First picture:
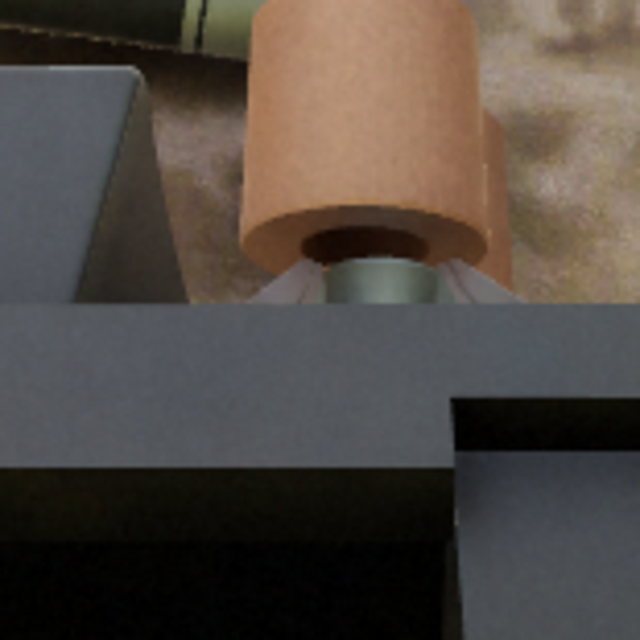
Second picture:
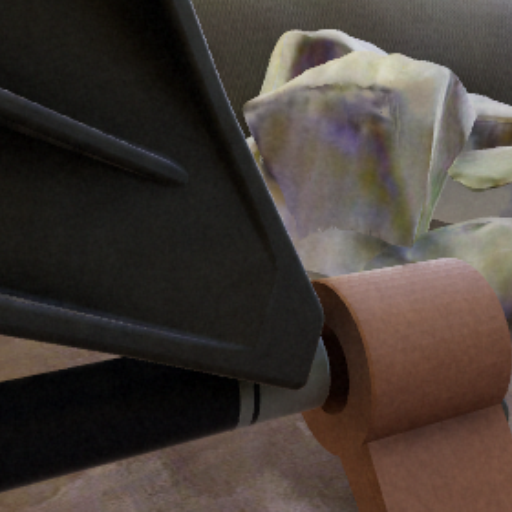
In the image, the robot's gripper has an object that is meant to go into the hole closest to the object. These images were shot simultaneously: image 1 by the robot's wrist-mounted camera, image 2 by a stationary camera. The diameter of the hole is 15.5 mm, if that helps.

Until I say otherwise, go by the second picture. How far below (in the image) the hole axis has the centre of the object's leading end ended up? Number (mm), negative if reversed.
-1.4
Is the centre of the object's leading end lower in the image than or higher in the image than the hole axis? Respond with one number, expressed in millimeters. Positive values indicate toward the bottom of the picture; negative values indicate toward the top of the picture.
-1.4
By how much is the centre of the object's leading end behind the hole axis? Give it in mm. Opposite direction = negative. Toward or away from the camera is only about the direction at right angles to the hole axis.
-2.3
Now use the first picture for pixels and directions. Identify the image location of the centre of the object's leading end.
(380, 265)
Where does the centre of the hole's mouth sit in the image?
(364, 249)
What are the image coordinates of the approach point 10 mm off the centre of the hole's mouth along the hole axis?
(364, 339)
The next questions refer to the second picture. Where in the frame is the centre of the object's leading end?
(316, 361)
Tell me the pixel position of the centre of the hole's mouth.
(325, 368)
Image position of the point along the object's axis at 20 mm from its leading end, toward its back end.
(198, 389)
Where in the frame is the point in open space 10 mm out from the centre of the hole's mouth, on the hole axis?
(270, 381)
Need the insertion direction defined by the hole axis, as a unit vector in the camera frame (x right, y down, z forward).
[0.84, -0.08, 0.54]
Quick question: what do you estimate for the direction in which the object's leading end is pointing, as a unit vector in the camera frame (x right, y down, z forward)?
[0.84, -0.09, 0.54]
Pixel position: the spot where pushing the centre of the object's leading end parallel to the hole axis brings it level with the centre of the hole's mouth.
(329, 358)
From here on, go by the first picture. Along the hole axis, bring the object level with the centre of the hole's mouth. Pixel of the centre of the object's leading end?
(380, 243)
